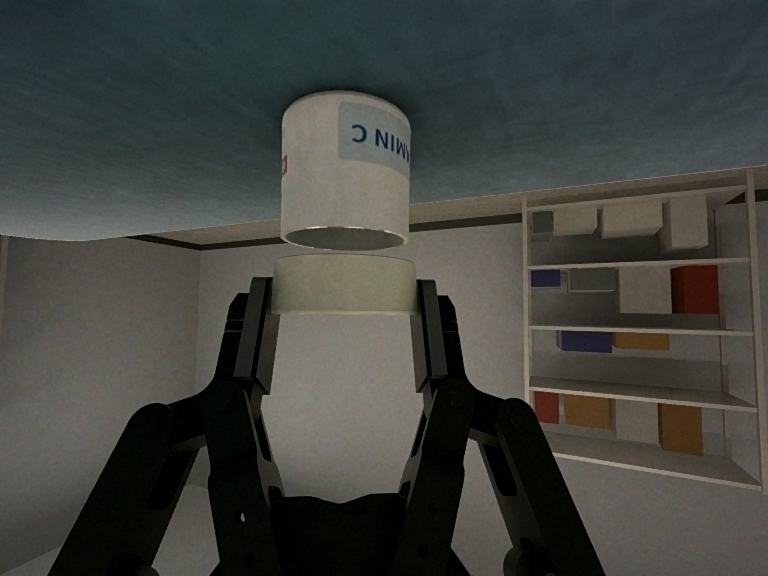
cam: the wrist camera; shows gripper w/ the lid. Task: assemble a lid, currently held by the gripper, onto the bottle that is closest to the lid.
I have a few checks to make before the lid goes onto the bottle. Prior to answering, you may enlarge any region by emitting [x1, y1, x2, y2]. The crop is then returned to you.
[240, 130, 510, 400]
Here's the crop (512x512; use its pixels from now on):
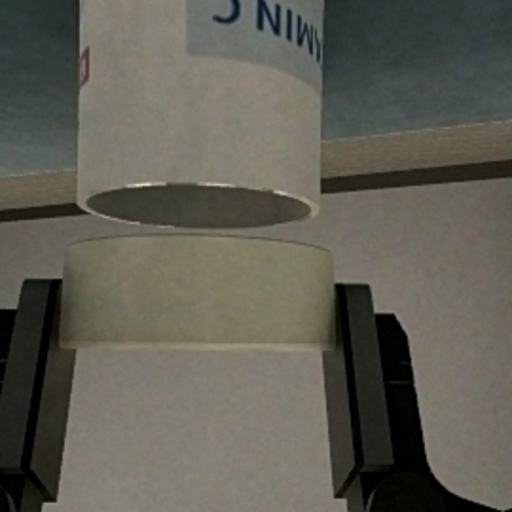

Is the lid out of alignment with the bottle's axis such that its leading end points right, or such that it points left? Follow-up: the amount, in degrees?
right, 0.1°

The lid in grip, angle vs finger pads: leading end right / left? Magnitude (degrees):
right, 0.2°

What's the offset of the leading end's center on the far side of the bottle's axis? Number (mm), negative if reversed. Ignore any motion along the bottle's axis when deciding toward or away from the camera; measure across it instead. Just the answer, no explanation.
-0.2
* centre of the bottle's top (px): x=200, y=210
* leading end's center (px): x=201, y=254
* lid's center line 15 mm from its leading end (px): x=200, y=328
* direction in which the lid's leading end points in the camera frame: [0.01, -1.00, 0.06]
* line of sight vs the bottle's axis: 79.2°
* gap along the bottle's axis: 9.1 mm
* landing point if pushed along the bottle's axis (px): x=202, y=209
